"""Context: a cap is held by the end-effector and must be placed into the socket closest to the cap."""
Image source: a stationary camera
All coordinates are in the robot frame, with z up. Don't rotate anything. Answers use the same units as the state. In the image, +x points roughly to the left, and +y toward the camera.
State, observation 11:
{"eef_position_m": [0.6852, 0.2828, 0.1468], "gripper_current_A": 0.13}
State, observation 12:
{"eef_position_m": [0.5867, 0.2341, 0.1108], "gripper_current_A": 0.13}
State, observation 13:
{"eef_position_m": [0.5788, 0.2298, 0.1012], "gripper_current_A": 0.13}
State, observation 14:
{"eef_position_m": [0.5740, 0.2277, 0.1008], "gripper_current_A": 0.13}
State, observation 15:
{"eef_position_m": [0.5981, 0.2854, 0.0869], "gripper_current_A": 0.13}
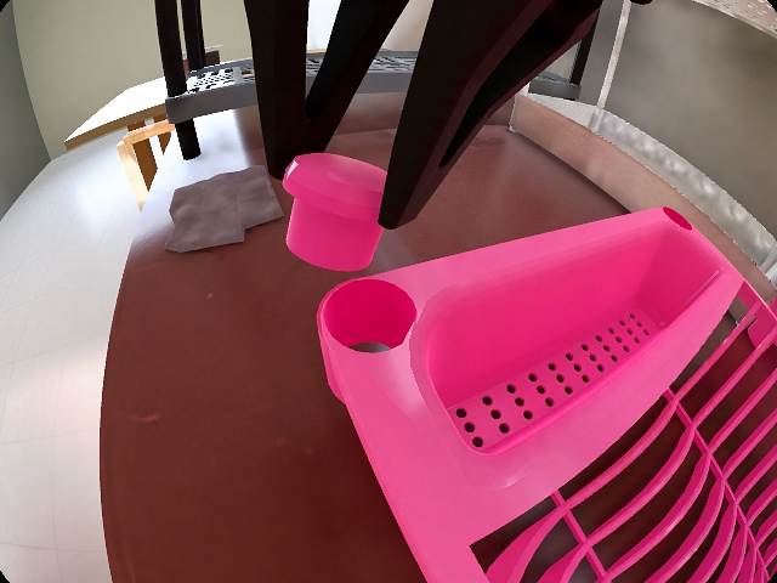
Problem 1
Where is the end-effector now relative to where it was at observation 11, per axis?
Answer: [-0.0871, 0.0026, -0.0599]
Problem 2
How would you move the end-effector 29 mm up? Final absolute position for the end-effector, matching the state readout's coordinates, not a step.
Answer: [0.5981, 0.2854, 0.1159]
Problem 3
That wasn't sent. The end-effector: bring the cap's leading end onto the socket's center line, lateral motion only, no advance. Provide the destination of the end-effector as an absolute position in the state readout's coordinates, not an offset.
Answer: [0.5866, 0.2953, 0.0869]
